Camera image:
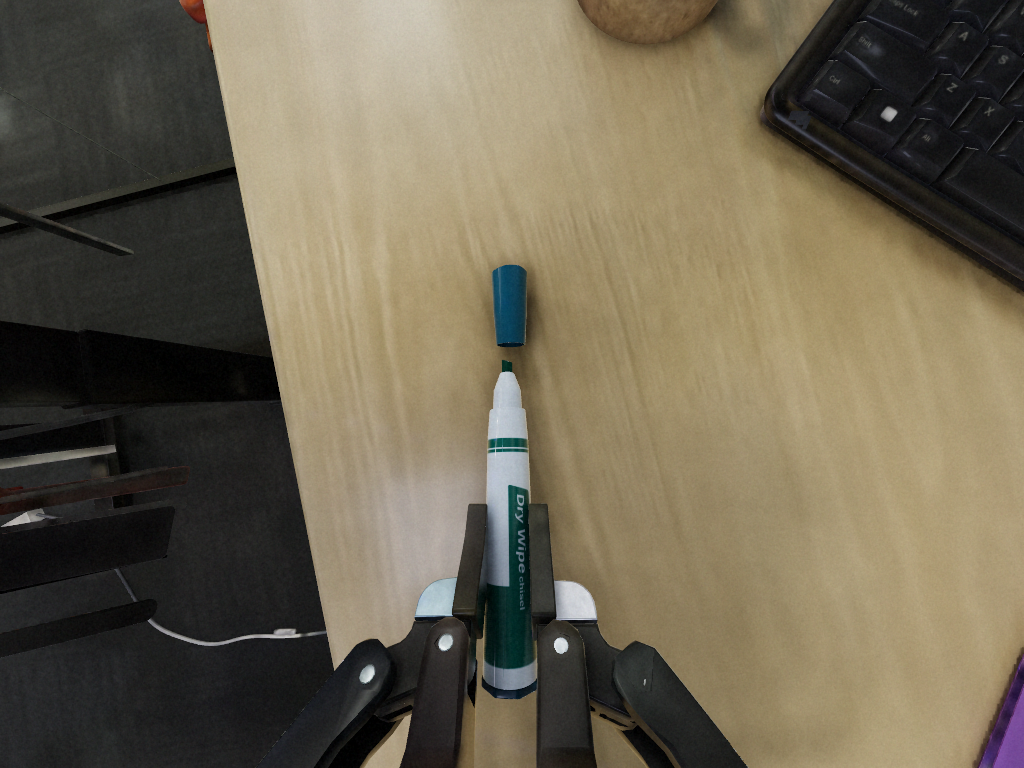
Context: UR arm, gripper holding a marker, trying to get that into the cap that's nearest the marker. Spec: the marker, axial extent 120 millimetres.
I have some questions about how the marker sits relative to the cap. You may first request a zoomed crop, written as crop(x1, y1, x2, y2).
crop(460, 290, 570, 400)
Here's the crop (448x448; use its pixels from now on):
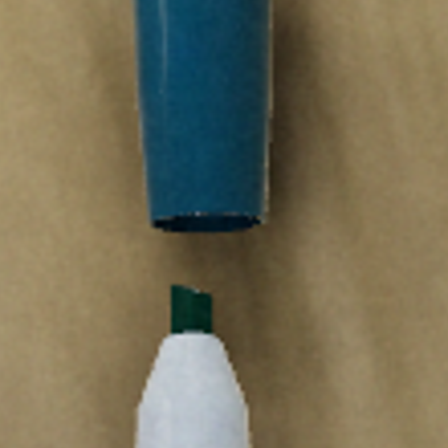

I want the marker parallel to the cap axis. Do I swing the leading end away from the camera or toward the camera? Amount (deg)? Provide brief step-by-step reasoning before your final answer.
If it were straight, the marker would be seen about 83° from end-on
It's seen about 68° from end-on
Its rear end leans 83 - 68 = 15° toward the camera, so its leading end points away from the camera
Final answer: toward, 15°
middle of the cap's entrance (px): (207, 223)
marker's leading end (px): (187, 281)
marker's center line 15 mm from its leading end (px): (188, 408)
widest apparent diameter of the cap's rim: 110 px
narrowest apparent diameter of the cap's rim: 19 px
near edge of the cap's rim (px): (207, 213)
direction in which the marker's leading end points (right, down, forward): [-0.01, -0.95, 0.30]
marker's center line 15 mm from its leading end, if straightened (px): (190, 413)
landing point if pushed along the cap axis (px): (185, 216)
